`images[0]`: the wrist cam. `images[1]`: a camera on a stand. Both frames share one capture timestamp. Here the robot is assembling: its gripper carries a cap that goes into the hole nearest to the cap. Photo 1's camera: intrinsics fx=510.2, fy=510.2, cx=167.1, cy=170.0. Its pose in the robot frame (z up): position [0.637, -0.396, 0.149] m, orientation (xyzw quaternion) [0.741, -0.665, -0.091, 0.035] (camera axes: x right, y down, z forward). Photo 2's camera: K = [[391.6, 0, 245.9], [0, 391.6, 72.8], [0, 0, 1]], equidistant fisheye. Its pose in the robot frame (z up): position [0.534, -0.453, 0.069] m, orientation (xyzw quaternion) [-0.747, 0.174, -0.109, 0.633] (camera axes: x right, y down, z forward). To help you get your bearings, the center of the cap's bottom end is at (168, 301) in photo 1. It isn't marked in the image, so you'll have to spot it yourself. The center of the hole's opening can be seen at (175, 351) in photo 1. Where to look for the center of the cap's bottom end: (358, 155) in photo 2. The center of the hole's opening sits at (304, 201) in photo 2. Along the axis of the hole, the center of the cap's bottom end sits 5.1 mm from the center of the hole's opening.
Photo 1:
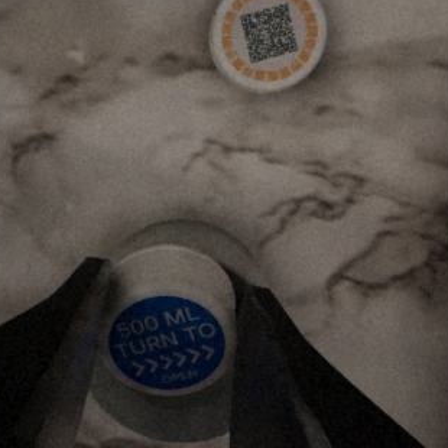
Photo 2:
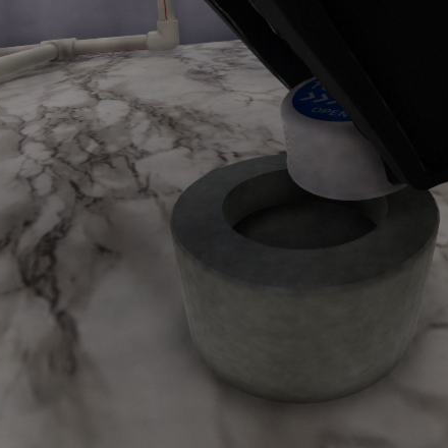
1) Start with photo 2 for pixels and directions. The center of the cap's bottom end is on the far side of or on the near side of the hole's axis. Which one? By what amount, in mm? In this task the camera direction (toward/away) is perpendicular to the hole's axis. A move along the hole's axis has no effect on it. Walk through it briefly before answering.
Photo 2: leading end at (358, 155), hole at (304, 201)
Photo 1: leading end at (168, 301), hole at (175, 351)
Let g be the gap along the axis, d the offset away from photo 2's camera, and s the offset to the right in photo 2
s ≈ 10.9 mm
In photo 2 it looks 9.6 mm out along the axis: 0.87 g + 0.49 d - 0.04 s = 9.6
In photo 1 it looks -3.3 mm across the axis (right is positive): -0.82 d + 0.57 s = -3.3
Solving: g = 5.0 mm, d = 11.6 mm
Answer: Far side, 11.6 mm

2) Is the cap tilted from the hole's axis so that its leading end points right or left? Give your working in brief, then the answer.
Leading end at (358, 155)
10 mm back along its center line: (354, 114)
If it were straight, that would be at (359, 110)
The difference has a component of 5.5 px left
At about 4.8 px/mm, that's 5.5 / 4.8 = 1.1 mm
Its rear end leans asin(1.1 / 10) = 6° that way, so its leading end points right
Answer: Right

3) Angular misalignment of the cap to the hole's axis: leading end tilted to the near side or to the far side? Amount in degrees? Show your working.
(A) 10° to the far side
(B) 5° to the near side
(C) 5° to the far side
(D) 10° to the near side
Leading end at (358, 155)
10 mm back along its center line: (354, 114)
If it were straight, that would be at (359, 110)
The difference has a component of 2.5 px to the near side
At about 1.39 px/mm, that's 2.5 / 1.39 = 1.8 mm
Its rear end leans asin(1.8 / 10) = 10° that way, so its leading end points to the far side
Answer: A
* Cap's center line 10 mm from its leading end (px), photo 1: (167, 329)
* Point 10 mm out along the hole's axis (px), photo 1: (172, 374)
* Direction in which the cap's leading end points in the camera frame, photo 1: [0.03, -0.37, 0.93]
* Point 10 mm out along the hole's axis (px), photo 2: (304, 154)
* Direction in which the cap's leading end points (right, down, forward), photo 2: [0.21, 0.93, 0.32]
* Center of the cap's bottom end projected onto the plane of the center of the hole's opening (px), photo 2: (357, 176)
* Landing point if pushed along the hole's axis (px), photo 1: (170, 292)
